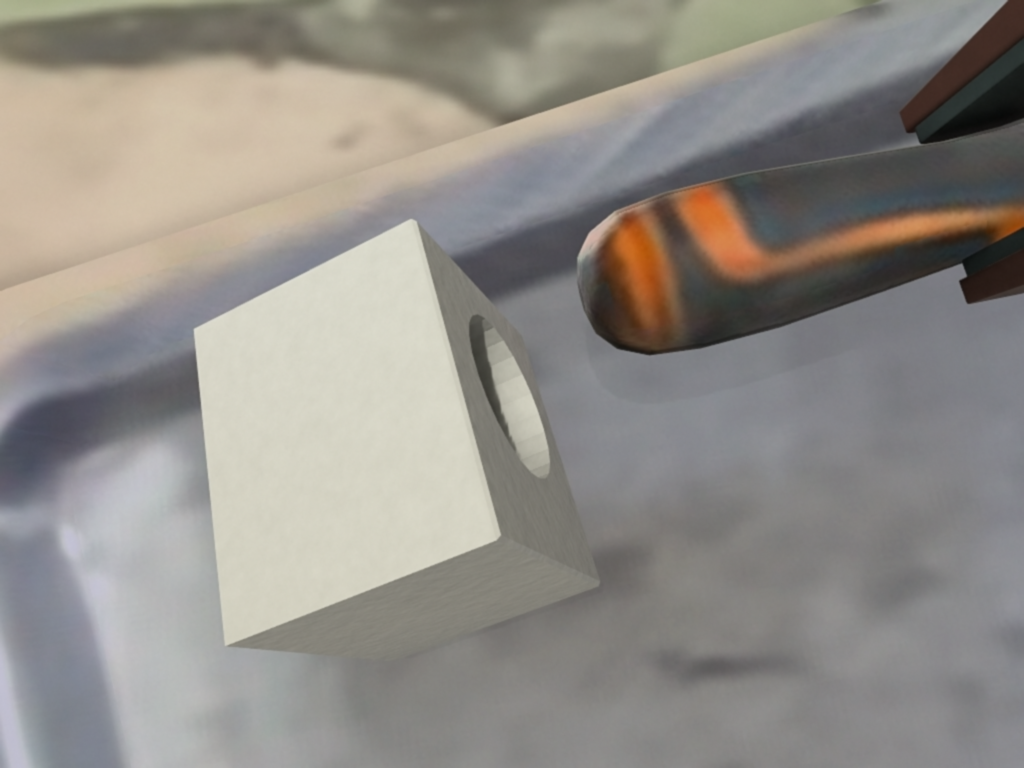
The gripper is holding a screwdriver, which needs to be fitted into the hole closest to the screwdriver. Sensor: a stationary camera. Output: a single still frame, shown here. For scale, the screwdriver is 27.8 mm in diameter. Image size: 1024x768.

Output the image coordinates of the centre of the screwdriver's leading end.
(581, 296)
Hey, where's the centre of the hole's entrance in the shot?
(511, 395)
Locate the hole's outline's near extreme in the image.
(491, 408)
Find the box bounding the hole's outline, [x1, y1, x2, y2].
[469, 314, 550, 478]
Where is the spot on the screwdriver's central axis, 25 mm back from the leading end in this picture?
(719, 261)
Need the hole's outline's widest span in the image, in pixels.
179
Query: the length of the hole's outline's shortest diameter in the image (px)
42
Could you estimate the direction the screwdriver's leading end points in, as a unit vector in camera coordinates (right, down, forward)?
[-0.97, 0.24, 0.04]
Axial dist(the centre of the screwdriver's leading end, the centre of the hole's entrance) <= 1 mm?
No
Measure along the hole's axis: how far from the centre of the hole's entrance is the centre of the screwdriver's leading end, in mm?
16.4 mm
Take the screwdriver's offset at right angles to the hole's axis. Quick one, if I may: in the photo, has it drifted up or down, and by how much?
Up, 10.7 mm
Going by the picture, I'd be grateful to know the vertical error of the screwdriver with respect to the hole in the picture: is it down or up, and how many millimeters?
Up, 10.7 mm
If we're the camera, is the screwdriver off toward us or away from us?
away from us
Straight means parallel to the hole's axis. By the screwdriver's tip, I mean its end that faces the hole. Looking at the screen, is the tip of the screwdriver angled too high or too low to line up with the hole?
Too high
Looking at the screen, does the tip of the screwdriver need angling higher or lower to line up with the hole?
Lower
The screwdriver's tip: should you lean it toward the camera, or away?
away
